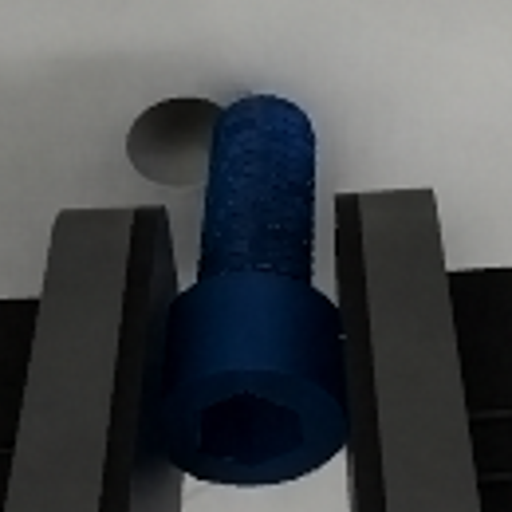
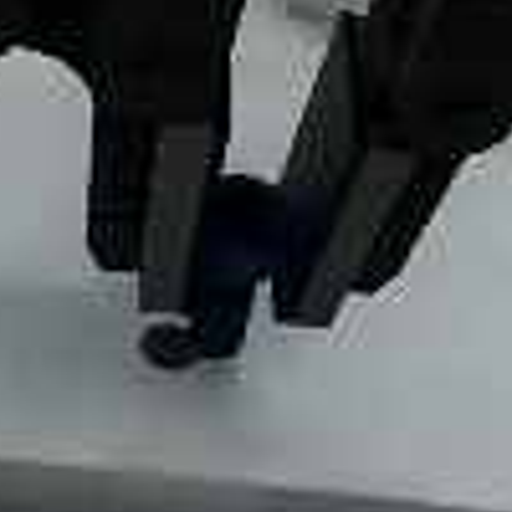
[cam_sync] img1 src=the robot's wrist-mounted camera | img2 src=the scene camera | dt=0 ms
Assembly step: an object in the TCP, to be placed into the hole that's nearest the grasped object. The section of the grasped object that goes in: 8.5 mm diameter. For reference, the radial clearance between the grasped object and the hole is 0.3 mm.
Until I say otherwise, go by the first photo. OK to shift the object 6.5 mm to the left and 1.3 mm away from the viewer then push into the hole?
Not yet. Swing the object's back end 6.8° to the right and 7.1° toward the viewer, pivoting on its leading end. Then make that move, and slide it straight in.
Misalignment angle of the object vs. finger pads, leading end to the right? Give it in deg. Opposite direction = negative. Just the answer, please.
+1.8
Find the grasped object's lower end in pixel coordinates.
[264, 133]
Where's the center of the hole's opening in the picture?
[184, 144]
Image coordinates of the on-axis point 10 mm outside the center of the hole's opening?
[188, 224]
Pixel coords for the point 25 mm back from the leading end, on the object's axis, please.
[252, 395]
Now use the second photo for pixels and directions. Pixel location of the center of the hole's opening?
[170, 346]
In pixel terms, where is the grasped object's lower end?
[215, 338]
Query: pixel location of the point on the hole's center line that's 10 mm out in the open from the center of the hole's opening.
[185, 299]
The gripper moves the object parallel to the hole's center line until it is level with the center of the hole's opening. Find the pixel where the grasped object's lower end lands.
[213, 345]
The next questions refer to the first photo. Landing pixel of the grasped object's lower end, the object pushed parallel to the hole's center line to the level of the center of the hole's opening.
[262, 122]
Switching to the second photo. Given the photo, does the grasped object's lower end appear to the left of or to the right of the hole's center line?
Right
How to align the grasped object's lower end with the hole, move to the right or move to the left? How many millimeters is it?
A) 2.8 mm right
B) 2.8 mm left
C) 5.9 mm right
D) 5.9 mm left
D
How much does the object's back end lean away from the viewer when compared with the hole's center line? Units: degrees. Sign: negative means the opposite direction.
-8.6
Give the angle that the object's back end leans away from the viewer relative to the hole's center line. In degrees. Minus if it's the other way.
-8.6
